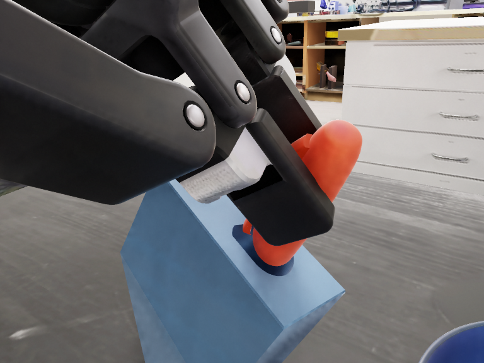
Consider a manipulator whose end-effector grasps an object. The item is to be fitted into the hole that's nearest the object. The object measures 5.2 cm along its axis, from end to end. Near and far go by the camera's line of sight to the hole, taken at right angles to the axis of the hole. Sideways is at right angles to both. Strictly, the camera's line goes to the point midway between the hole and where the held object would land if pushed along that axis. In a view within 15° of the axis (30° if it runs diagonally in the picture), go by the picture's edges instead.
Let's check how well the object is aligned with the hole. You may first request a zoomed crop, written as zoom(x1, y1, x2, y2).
zoom(160, 100, 390, 330)
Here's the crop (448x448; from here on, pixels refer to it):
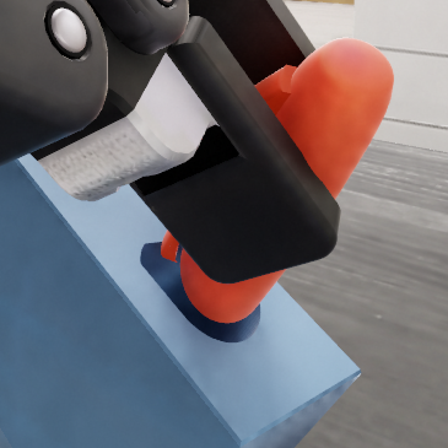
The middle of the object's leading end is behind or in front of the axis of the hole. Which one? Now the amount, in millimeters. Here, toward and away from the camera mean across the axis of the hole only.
0.3 mm behind
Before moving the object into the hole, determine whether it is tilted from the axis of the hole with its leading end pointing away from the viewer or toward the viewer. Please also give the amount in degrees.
19° away
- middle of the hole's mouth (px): (208, 284)
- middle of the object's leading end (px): (217, 267)
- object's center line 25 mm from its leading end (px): (273, 184)
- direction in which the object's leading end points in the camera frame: [-0.30, 0.64, 0.71]
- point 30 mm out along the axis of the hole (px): (293, 159)
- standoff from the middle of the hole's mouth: 3.9 mm
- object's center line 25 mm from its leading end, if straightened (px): (289, 162)
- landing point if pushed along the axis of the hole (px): (207, 282)
